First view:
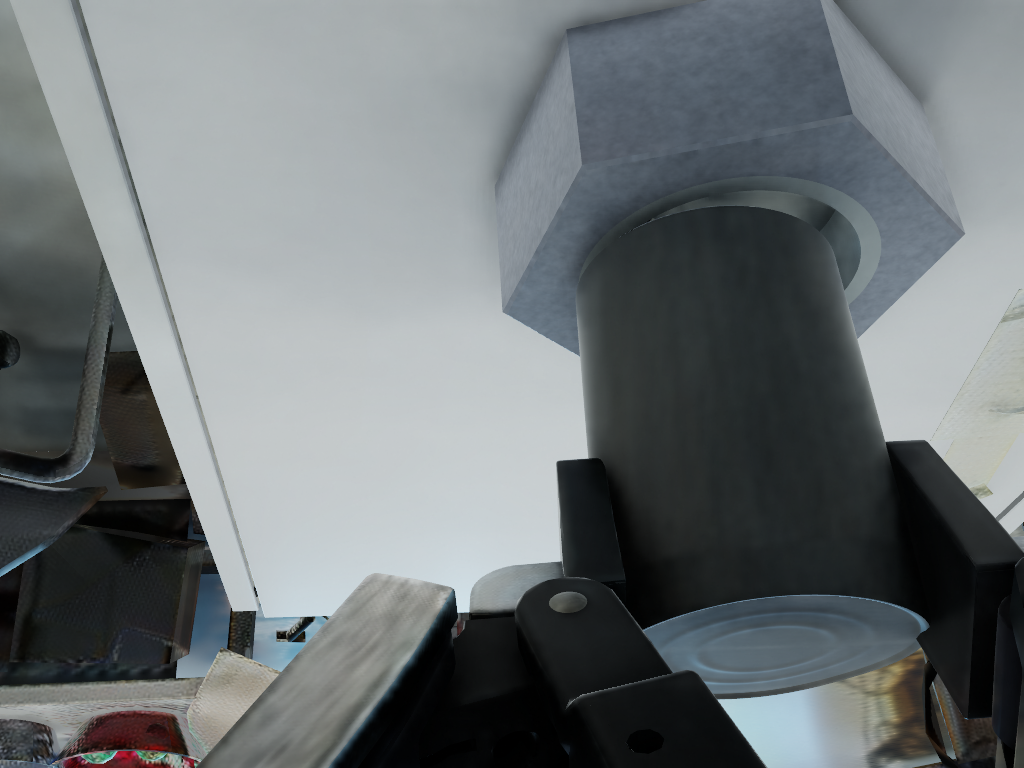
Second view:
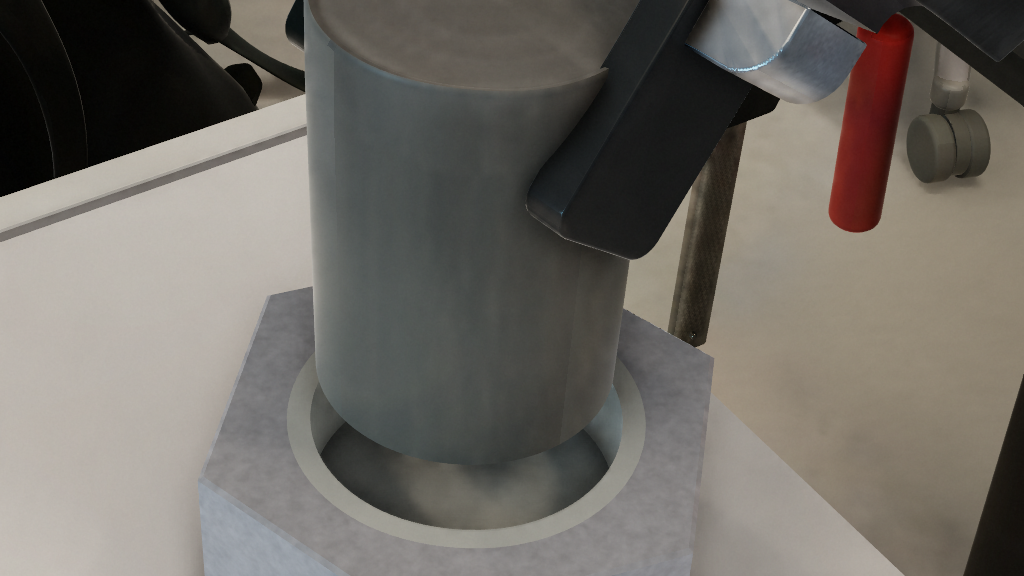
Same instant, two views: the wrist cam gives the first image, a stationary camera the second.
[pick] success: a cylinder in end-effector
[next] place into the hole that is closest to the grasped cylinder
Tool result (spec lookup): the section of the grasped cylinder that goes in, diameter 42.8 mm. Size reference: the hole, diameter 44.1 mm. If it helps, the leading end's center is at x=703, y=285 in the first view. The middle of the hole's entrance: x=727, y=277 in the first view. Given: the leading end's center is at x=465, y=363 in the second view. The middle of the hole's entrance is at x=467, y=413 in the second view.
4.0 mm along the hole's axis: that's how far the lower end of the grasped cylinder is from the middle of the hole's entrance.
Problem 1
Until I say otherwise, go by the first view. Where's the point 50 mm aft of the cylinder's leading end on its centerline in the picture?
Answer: x=752, y=570
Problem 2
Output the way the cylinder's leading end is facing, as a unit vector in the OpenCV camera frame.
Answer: [-0.05, -0.85, 0.52]
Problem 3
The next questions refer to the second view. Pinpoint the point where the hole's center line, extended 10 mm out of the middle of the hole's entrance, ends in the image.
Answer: x=469, y=362
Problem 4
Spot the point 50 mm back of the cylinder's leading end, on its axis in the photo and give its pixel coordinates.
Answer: x=480, y=71
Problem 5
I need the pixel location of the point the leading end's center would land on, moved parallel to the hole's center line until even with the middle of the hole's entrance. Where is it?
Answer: x=464, y=383
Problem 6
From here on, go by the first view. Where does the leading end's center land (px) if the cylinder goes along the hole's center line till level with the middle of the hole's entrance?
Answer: x=700, y=266
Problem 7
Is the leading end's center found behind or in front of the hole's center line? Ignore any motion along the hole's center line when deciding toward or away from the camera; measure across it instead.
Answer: In front
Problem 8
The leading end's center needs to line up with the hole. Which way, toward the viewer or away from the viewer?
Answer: Away
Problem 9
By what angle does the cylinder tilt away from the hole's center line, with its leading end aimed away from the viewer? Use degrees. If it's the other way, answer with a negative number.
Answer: 0
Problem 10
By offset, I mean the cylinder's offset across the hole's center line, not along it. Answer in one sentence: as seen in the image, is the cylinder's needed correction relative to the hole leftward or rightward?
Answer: Its needed correction is rightward.
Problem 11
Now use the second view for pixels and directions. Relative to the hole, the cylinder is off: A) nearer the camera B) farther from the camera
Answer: B
